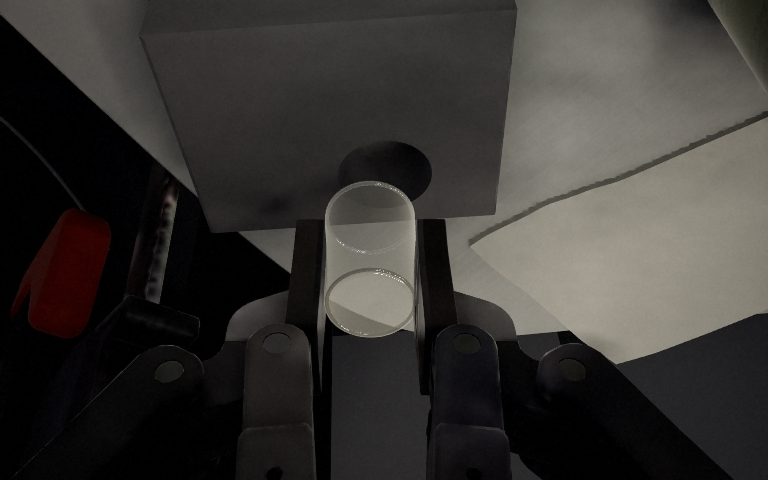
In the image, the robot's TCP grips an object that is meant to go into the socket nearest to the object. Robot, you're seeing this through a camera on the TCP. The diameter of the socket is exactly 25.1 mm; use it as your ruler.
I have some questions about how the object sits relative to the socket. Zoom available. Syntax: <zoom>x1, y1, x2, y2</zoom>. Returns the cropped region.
<zoom>240, 70, 530, 360</zoom>
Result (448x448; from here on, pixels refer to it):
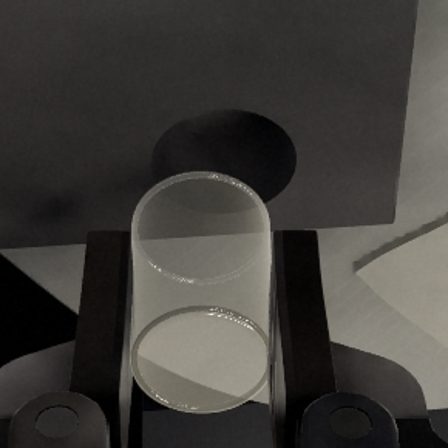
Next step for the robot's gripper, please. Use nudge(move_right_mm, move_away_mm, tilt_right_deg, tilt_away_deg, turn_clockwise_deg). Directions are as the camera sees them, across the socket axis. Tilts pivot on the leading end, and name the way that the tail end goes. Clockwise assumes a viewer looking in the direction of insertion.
nudge(4.5, -8.8, 1, 11, 0)
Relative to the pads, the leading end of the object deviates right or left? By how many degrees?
0.4° left
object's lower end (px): (201, 228)
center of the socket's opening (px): (223, 164)
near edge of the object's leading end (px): (197, 170)
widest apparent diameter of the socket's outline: 146 px
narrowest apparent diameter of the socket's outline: 104 px
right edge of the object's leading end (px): (269, 225)
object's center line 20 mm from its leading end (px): (202, 303)
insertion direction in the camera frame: [-0.04, -0.76, 0.64]
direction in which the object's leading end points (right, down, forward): [-0.03, -0.62, 0.78]
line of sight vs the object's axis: 36.5°
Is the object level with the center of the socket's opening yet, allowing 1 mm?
no
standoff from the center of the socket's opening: 7 mm
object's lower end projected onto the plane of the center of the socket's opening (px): (199, 200)
